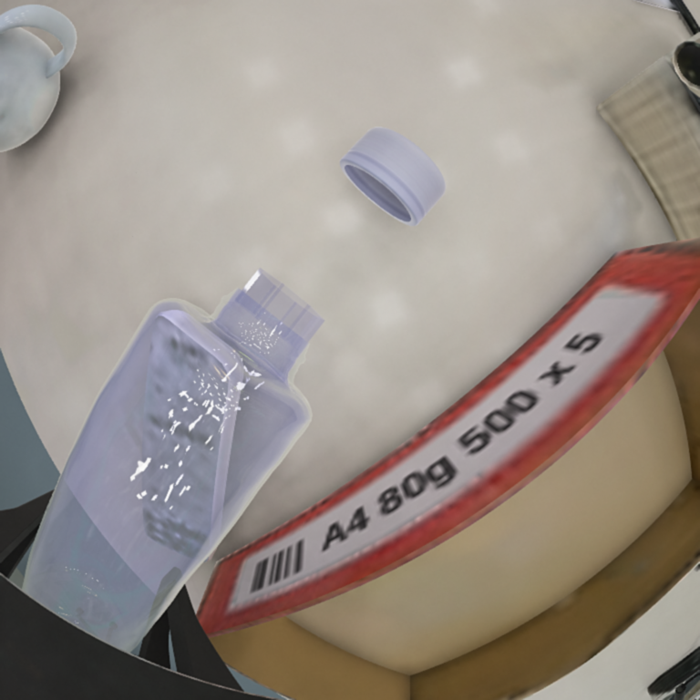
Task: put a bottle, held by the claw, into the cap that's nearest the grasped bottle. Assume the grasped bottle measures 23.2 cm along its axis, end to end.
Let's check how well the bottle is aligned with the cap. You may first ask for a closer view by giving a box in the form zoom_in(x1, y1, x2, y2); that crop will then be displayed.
zoom_in(40, 120, 470, 550)
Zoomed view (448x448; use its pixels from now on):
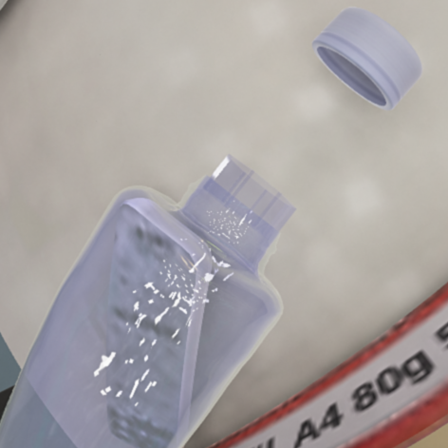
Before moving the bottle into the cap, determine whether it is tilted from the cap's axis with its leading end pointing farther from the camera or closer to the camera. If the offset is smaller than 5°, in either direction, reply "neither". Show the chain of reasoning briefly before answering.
If it were straight, the bottle would be seen about 99° from end-on
It's seen about 86° from end-on
Its back end leans 99 - 86 = 13° closer to the camera, so its leading end points farther from the camera
Answer: Farther
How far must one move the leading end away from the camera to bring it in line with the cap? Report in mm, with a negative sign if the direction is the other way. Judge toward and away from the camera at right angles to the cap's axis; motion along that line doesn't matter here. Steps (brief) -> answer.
Leading end at [261, 181], cap at [351, 76]
Gap along the axis ≈ 39.8 mm
Pushed straight in, it lands at [352, 71]
Its miss has a component of 4.7 px closer to the camera
Scale that way ≈ 0.77 px/mm
Offset = 4.7 / 0.77 = 6.1 mm
Answer: 6.1
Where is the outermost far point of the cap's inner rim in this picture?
[345, 82]
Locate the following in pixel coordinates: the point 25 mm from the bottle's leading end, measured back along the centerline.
[206, 252]
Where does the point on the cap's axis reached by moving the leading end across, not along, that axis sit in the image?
[265, 180]
